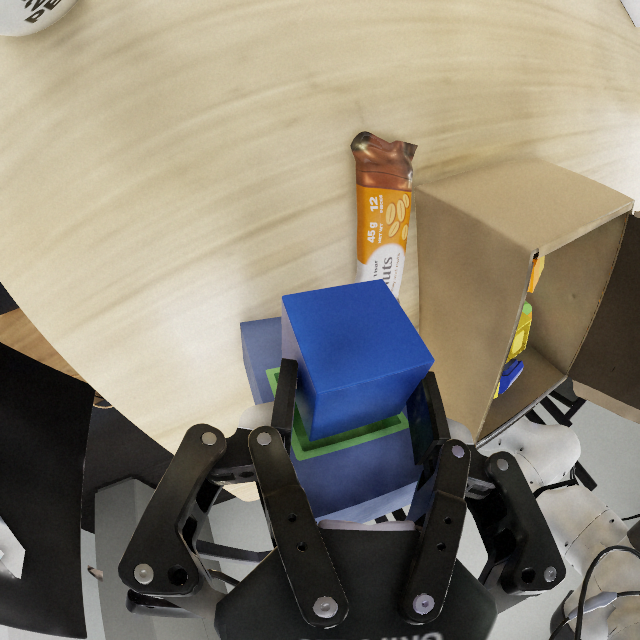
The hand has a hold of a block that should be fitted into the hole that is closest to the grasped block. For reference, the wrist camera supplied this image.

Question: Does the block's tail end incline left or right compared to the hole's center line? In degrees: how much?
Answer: 3° right

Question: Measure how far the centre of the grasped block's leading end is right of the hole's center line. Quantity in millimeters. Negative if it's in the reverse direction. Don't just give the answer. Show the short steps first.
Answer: Leading end at (339, 387), hole at (335, 398)
Gap along the axis ≈ 9.9 mm
Pushed straight in, it lands at (337, 398)
Its miss has a component of 2.7 px right
Scale that way ≈ 1.78 px/mm
Offset = 2.7 / 1.78 = 1.5 mm
Final answer: 1.5

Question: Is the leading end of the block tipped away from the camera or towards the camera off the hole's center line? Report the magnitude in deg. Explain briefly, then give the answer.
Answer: Leading end at (339, 387)
50 mm back along its center line: (355, 327)
If it were straight, that would be at (353, 310)
The difference has a component of 14.6 px towards the camera
At about 1.32 px/mm, that's 14.6 / 1.32 = 11.1 mm
Its tail end leans asin(11.1 / 50) = 13° that way, so its leading end points away from the camera
Final answer: 13° away
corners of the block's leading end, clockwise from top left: (281, 359), (363, 340), (400, 414), (309, 442)
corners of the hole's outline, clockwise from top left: (273, 373), (358, 356), (402, 422), (303, 452)
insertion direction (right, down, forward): [-0.08, 0.81, 0.58]
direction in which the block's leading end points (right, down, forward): [-0.09, 0.66, 0.75]
